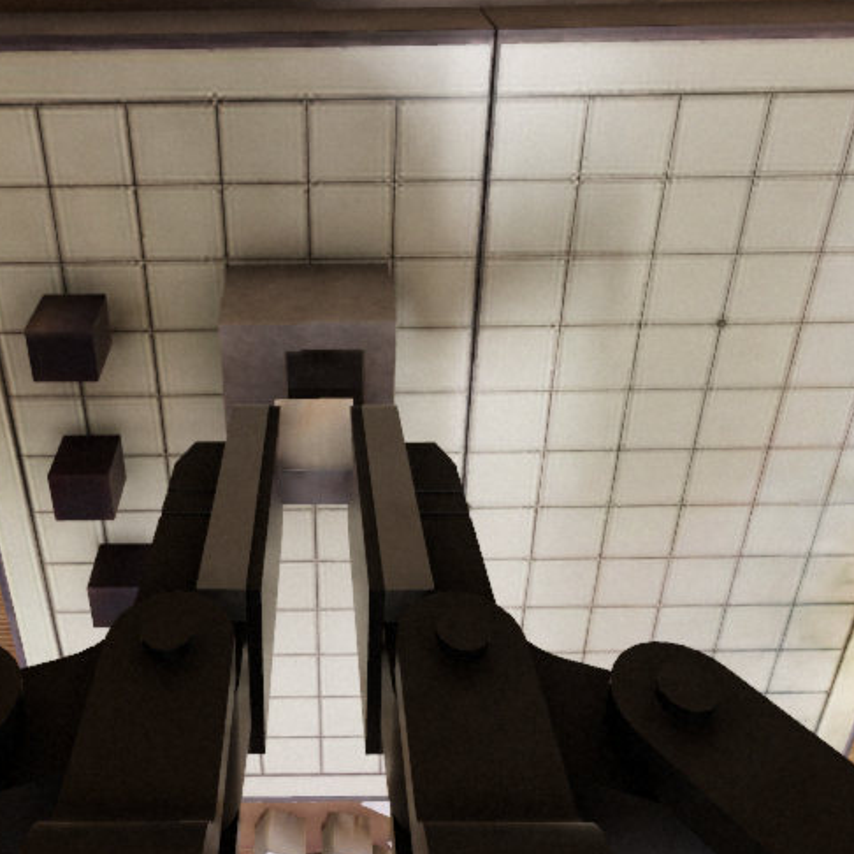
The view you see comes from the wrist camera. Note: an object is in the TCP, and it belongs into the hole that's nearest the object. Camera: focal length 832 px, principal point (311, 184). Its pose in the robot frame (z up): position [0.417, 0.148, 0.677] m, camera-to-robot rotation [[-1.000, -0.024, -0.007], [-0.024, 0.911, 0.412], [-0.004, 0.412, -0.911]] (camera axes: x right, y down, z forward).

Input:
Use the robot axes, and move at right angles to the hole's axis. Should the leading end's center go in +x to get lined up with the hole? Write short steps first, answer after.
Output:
Move right ≈ 1.5 mm, along [-1.00, -0.04, 0.00]
Move away from the camera ≈ -0.3 mm, along [-0.04, 1.00, 0.00]
x: 1.5 × -1.0 + -0.3 × -0.04 = -1.5 mm
Final answer: no
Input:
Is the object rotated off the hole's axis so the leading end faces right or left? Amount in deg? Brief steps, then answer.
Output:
Leading end at (315, 417)
10 mm back along its center line: (314, 483)
If it were straight, that would be at (315, 467)
The difference has a component of 0.7 px left
At about 7.33 px/mm, that's 0.7 / 7.33 = 0.1 mm
Its back end leans asin(0.1 / 10) = 1° that way, so its leading end points right
Final answer: 1° right
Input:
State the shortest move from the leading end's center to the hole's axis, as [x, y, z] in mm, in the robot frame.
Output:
[-1.5, -0.4, 0.0]
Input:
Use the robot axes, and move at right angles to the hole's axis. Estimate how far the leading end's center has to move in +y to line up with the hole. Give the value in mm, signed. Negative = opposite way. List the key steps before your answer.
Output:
Move right ≈ 1.5 mm, along [-1.00, -0.04, 0.00]
Move away from the camera ≈ -0.3 mm, along [-0.04, 1.00, 0.00]
y: 1.5 × -0.04 + -0.3 × 1.0 = -0.4 mm
Final answer: -0.4
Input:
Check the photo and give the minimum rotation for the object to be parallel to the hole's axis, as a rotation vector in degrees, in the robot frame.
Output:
[21, 0, 0]
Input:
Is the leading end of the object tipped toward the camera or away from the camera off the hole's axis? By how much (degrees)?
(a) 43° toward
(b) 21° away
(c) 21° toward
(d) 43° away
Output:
c
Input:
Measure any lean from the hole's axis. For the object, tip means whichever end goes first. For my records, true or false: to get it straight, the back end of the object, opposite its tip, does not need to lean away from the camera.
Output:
True
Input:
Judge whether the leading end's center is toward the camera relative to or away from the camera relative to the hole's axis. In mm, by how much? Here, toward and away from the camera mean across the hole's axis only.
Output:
0.3 mm away
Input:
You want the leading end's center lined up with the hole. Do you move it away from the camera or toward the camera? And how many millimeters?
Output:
0.3 mm toward
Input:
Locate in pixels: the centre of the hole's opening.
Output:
(324, 382)
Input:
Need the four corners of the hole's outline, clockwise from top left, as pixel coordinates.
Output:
(284, 350), (364, 349), (364, 413), (286, 414)
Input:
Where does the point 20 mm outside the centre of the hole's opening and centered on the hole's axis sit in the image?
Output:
(326, 477)
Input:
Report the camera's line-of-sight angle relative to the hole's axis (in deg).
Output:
38
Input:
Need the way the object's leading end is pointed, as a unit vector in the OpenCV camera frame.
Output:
[0.01, -0.71, 0.70]
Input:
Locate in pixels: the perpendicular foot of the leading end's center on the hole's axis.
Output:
(325, 415)
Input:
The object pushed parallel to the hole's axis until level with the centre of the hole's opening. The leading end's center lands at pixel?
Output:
(315, 384)
